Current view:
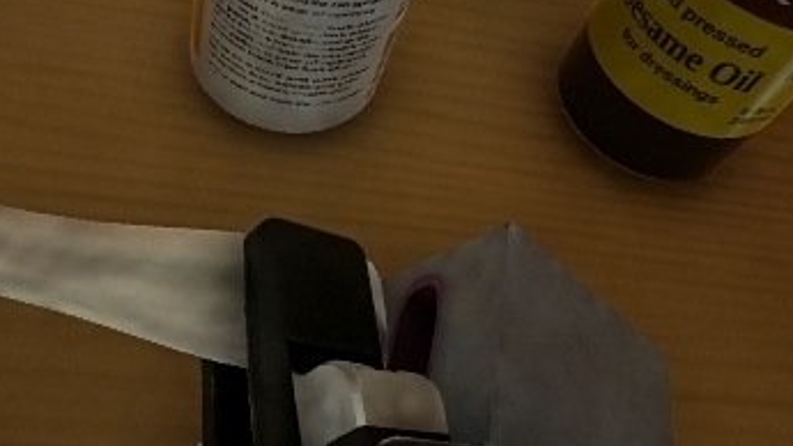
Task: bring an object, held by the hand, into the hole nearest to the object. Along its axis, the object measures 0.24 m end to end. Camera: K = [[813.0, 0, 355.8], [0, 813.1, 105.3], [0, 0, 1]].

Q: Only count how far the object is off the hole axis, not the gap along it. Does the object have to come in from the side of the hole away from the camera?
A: Yes
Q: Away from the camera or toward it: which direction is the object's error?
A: Away from the camera.
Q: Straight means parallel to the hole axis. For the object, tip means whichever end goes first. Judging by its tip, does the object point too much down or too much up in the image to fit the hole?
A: up
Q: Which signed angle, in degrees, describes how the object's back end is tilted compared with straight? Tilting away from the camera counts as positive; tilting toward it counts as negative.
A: -11°
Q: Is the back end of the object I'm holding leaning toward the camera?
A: Yes.
